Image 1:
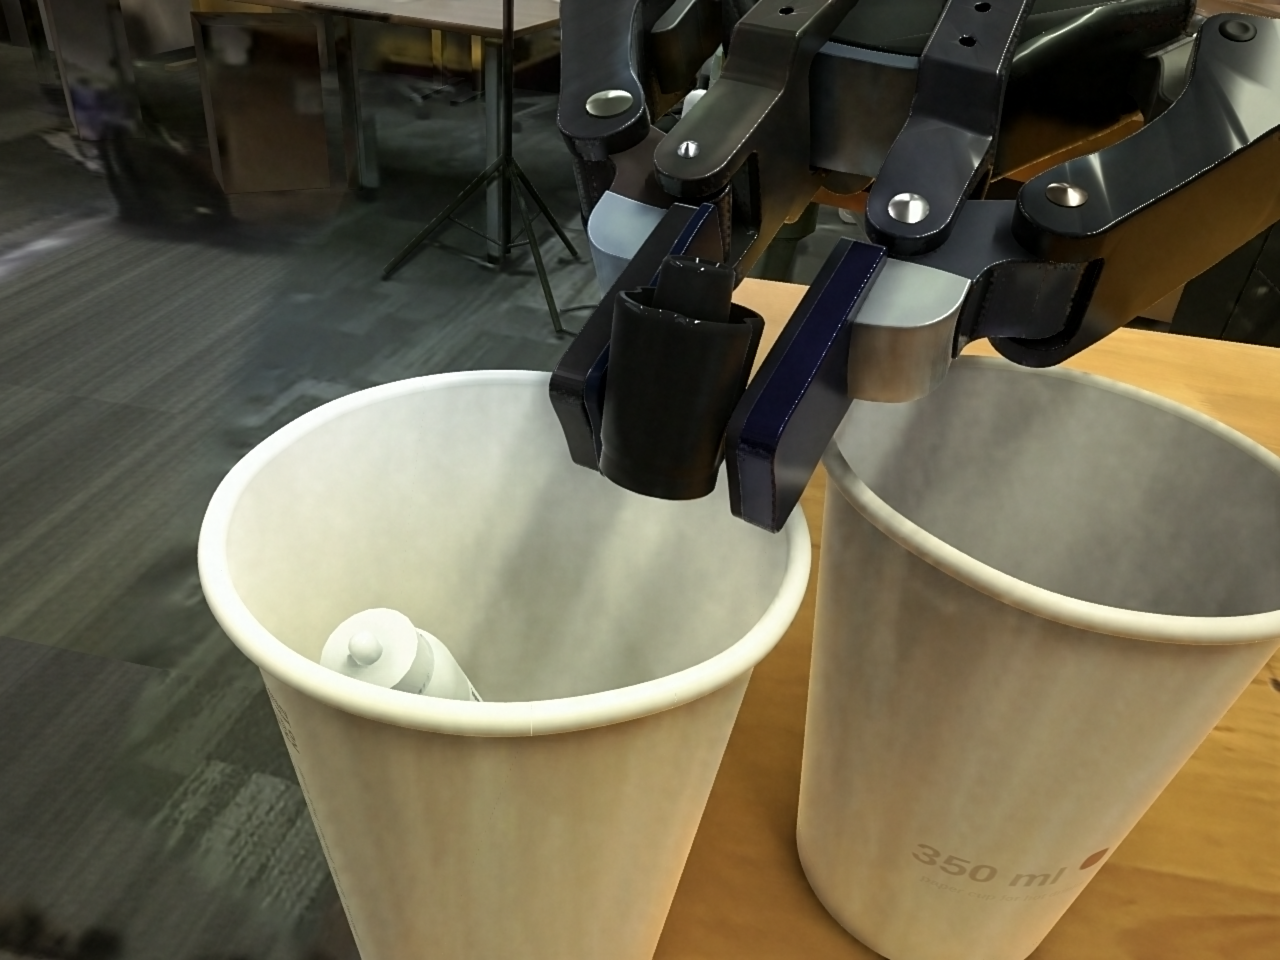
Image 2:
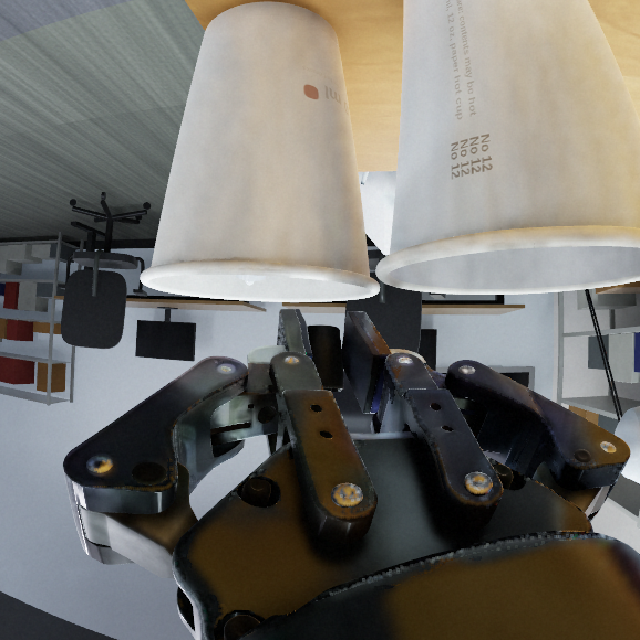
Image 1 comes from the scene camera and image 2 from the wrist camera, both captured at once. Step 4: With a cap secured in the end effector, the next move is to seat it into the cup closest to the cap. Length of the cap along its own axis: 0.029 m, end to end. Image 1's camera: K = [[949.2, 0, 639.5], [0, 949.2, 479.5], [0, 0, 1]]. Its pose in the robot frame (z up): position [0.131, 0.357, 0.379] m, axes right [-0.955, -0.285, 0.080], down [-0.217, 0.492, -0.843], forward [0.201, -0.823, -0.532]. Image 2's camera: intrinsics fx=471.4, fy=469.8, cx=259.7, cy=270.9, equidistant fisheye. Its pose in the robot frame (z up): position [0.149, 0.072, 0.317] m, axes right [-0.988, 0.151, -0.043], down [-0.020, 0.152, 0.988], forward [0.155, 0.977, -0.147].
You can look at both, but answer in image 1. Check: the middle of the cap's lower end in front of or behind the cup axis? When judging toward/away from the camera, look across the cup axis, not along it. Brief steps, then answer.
Image 1: leading end at (656, 477), cup at (519, 498)
Image 2: leading end at (319, 329), cup at (260, 291)
Let g be the gap along the axis, d the offset away from image 1's camera, and s the offset to the right in image 1
s ≈ 19.2 mm
In image 1 it looks 3.0 mm out along the axis: 0.83 g + 0.55 d - 0.04 s = 3.0
In image 2 it looks 13.6 mm out along the axis: 0.99 g - 0.09 d - 0.05 s = 13.6
Solving: g = 13.5 mm, d = -13.5 mm
=> in front

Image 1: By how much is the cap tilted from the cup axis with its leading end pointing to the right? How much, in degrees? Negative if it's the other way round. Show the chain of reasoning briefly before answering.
Leading end at (656, 477)
20 mm back along its center line: (686, 331)
If it were straight, that would be at (671, 338)
The difference has a component of 16.5 px to the right
At about 8.07 px/mm, that's 16.5 / 8.07 = 2.0 mm
Its rear end leans asin(2.0 / 20) = 6° that way, so its leading end points to the left
=> -6

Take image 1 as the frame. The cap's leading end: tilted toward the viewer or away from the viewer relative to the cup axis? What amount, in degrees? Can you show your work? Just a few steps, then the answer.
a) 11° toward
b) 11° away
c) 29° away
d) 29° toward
If it were straight, the cap would be seen about 58° from end-on
It's seen about 69° from end-on
Its rear end leans 69 - 58 = 11° away from the viewer, so its leading end points toward the viewer
=> a

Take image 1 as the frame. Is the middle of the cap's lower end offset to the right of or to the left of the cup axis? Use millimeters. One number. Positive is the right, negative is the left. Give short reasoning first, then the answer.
Leading end at (656, 477), cup at (519, 498)
Gap along the axis ≈ 13.3 mm
Pushed straight in, it lands at (648, 557)
Its miss has a component of 131.8 px to the right
Scale that way ≈ 6.87 px/mm
Offset = 131.8 / 6.87 = 19.2 mm
=> 19.2
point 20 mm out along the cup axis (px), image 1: (521, 378)
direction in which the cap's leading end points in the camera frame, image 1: [-0.18, 0.91, 0.36]
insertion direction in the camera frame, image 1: [-0.08, 0.84, 0.53]
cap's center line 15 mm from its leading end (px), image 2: (319, 368)
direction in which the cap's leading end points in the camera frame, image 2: [0.03, -0.94, 0.35]
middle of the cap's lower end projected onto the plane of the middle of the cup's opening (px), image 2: (320, 294)
